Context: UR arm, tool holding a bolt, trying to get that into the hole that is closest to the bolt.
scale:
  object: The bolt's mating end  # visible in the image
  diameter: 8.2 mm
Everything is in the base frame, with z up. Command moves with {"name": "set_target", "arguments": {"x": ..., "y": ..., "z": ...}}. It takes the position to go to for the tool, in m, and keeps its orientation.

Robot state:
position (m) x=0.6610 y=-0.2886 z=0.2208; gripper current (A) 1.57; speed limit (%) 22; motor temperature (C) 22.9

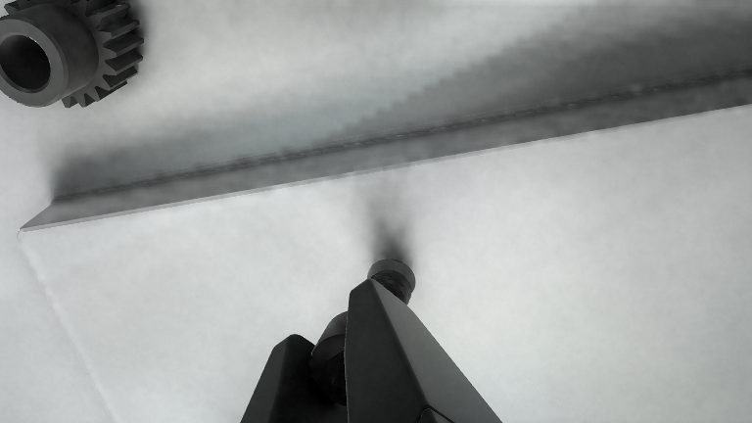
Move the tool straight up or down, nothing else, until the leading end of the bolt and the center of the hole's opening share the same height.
{"name": "set_target", "arguments": {"x": 0.6610, "y": -0.2886, "z": 0.2180}}
